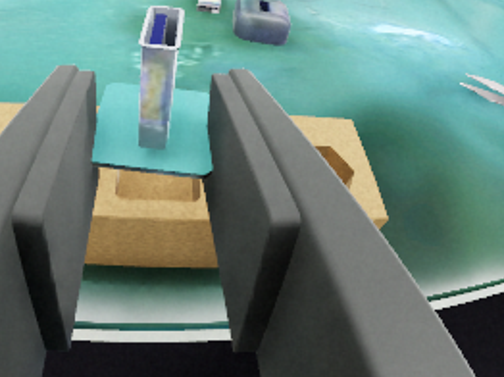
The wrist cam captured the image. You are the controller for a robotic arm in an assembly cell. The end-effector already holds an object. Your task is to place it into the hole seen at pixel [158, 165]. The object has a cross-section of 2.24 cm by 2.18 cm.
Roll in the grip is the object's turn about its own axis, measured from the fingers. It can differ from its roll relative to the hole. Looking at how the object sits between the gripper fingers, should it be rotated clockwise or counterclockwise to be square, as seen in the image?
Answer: Counterclockwise
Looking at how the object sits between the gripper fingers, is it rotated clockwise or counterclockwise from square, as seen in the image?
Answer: Clockwise
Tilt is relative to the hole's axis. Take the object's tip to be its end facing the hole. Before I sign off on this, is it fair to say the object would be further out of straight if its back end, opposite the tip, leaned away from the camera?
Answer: Yes
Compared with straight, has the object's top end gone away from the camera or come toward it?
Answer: Away
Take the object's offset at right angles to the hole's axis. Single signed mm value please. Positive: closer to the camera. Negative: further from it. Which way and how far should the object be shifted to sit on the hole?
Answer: -19.2
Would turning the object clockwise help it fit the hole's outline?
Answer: No.
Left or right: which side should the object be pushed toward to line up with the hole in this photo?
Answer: right
